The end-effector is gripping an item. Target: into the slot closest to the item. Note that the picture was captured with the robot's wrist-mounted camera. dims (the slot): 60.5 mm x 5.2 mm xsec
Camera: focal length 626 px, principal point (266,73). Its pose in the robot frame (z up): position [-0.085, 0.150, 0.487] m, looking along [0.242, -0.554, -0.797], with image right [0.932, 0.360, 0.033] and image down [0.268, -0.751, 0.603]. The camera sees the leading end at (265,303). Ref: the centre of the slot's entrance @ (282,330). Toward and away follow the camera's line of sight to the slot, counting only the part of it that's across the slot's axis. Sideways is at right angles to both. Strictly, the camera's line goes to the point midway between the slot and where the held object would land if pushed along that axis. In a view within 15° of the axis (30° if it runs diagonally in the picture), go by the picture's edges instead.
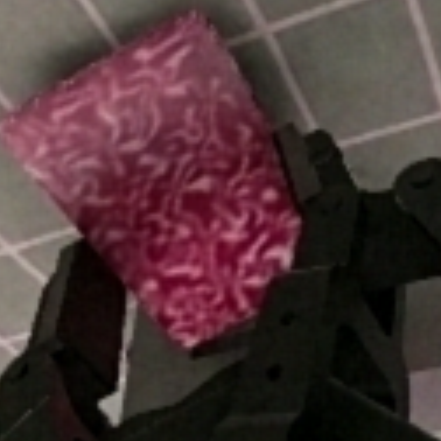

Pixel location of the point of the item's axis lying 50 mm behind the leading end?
(177,181)
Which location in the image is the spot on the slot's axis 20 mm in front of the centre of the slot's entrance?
(258,294)
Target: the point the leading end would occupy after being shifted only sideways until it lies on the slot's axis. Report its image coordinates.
(274,317)
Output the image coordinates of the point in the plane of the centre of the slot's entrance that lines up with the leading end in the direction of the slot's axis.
(274,316)
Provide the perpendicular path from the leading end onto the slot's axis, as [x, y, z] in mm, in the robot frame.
[1.8, 1.6, 5.2]
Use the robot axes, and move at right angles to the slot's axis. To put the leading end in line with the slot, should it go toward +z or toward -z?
+z
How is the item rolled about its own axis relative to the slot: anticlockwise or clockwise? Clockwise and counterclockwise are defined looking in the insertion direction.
Anticlockwise
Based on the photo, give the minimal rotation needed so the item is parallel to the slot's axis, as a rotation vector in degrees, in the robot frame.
[8, 8, -8]
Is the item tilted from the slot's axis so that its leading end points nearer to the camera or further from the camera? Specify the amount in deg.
Nearer, 14 deg
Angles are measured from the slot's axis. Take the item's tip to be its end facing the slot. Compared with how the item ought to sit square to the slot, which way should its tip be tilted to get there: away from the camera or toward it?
Away from the camera
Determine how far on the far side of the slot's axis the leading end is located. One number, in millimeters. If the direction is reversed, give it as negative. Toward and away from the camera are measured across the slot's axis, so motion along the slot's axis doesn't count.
5.8
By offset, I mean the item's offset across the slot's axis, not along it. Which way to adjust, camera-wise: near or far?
Near.
